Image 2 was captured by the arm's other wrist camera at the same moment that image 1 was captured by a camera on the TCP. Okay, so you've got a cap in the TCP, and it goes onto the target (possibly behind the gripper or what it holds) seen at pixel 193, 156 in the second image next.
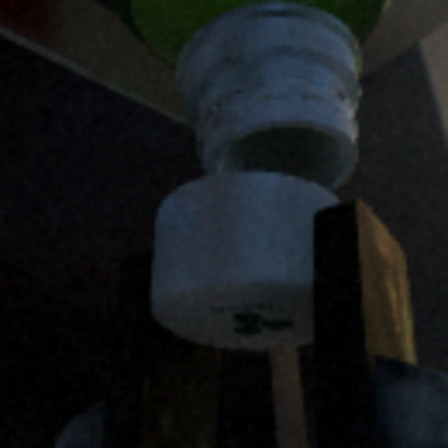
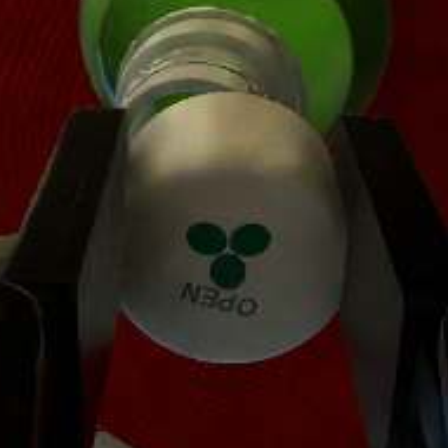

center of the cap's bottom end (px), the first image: [252, 217]
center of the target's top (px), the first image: [281, 167]
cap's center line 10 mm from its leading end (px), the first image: [251, 275]
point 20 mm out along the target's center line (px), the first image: [295, 277]
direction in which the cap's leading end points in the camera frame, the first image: [0.01, -0.78, 0.62]
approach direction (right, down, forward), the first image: [-0.09, -0.75, 0.66]
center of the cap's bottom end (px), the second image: [227, 188]
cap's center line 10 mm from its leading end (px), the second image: [228, 230]
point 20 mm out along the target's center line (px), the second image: [170, 234]
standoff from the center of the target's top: 8 mm
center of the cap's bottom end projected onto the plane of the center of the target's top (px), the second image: [232, 162]
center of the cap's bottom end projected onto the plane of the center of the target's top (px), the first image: [248, 178]
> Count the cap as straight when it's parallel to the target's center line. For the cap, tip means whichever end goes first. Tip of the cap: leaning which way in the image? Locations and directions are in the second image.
Left
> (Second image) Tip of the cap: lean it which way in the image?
Right
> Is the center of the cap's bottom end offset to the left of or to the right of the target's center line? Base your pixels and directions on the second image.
right
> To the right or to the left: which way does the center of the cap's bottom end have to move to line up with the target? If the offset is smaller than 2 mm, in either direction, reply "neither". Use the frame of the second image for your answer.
left
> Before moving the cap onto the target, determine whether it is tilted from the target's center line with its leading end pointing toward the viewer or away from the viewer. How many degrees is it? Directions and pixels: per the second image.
1° away
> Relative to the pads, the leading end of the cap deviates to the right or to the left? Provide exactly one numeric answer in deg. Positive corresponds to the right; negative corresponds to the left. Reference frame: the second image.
0
